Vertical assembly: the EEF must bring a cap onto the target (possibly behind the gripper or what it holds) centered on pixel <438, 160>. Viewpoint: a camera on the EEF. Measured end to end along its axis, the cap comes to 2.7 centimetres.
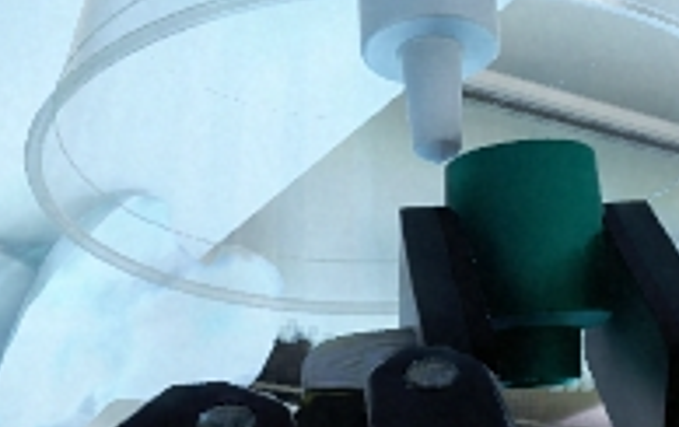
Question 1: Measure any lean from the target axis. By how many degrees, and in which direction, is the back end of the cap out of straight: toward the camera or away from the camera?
11°, away from the camera

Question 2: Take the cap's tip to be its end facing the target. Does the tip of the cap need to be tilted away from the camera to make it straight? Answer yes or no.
yes

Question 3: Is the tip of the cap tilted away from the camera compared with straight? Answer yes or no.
no

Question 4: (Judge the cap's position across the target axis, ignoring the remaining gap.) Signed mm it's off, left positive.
-9.8 mm

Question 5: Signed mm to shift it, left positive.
9.8 mm

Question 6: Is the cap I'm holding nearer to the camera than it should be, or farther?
It's nearer than it should be.

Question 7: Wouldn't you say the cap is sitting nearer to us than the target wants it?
Yes
